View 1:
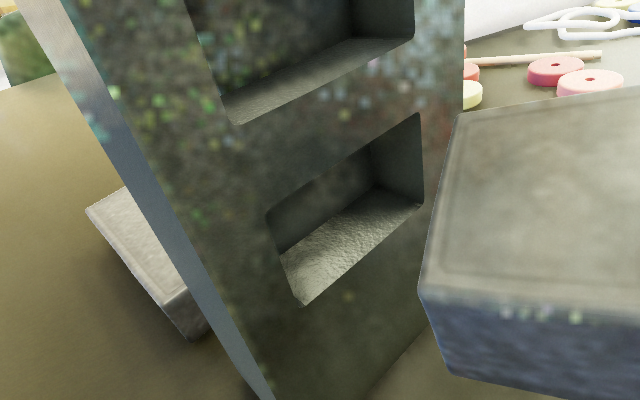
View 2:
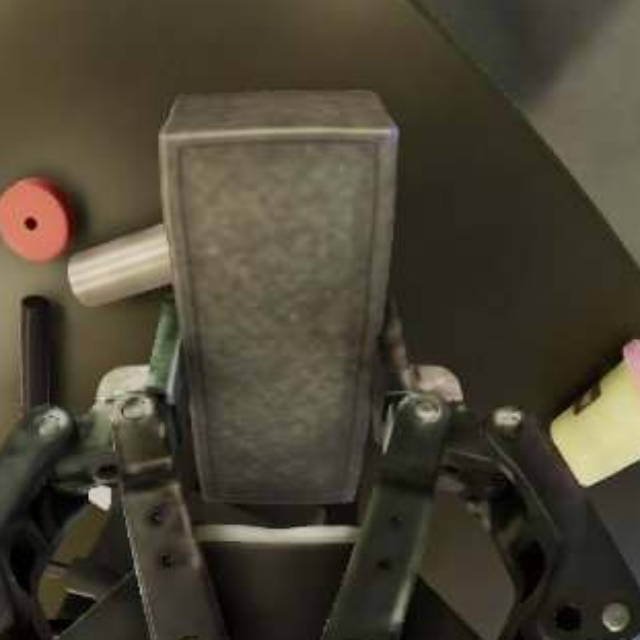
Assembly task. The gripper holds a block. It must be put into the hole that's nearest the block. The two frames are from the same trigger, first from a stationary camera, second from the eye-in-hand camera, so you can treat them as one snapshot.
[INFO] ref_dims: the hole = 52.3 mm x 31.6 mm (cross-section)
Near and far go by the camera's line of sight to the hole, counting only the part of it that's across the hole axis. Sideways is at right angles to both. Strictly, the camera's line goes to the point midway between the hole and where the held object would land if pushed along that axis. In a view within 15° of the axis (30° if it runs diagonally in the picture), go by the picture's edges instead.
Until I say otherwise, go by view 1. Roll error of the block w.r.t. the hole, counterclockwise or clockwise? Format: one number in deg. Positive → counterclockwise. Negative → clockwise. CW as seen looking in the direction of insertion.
10
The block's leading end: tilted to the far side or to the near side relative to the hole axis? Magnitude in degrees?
9 degrees to the near side
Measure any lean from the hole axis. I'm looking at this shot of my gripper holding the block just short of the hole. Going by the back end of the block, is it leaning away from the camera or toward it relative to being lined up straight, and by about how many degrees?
Away from the camera, 9°
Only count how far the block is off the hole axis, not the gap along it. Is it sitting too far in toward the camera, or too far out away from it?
Too far out away from it
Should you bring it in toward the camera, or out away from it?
In toward the camera
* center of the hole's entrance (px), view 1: (361, 207)
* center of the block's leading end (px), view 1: (448, 232)
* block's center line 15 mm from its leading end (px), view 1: (528, 233)
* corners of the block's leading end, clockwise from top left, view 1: (451, 111), (470, 200), (445, 376), (407, 293)
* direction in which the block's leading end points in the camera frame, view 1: [-0.85, 0.04, 0.53]
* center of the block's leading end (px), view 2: (278, 472)
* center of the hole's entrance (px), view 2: (259, 511)
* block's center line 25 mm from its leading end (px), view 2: (278, 424)
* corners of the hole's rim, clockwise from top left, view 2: (205, 456), (326, 507), (317, 568), (182, 513)
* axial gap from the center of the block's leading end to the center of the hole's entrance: 23 mm
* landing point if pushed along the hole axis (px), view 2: (251, 509)
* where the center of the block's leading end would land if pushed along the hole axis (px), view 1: (369, 199)
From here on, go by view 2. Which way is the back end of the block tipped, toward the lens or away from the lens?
Toward the lens
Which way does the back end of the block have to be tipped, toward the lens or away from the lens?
Away from the lens
